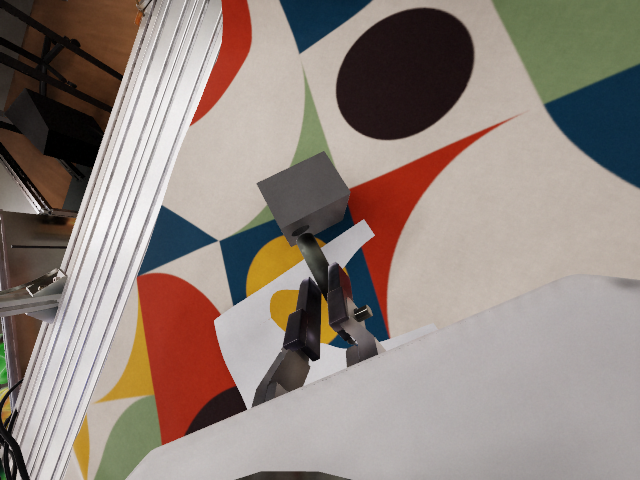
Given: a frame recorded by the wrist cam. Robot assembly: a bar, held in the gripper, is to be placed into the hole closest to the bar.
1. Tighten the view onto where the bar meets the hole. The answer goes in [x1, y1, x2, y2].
[260, 190, 360, 290]
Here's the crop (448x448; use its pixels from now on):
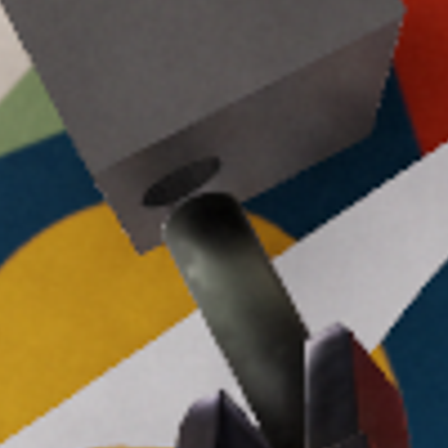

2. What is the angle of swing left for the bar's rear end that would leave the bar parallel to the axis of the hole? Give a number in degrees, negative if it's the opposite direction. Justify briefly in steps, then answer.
Leading end at (190, 200)
30 mm back along its center line: (267, 347)
If it were straight, that would be at (270, 345)
The difference has a component of 3.0 px left
At about 5.75 px/mm, that's 3.0 / 5.75 = 0.5 mm
Its rear end leans asin(0.5 / 30) = 1° that way, so its leading end points right
Final answer: -1

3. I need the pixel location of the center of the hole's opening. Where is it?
(181, 183)

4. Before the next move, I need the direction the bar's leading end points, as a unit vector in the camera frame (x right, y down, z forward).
[-0.47, -0.86, 0.20]

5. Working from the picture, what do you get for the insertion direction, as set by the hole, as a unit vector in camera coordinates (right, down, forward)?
[-0.48, -0.85, 0.22]

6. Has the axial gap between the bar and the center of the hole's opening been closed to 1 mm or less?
No

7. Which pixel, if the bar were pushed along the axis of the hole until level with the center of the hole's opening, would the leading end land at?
(179, 181)
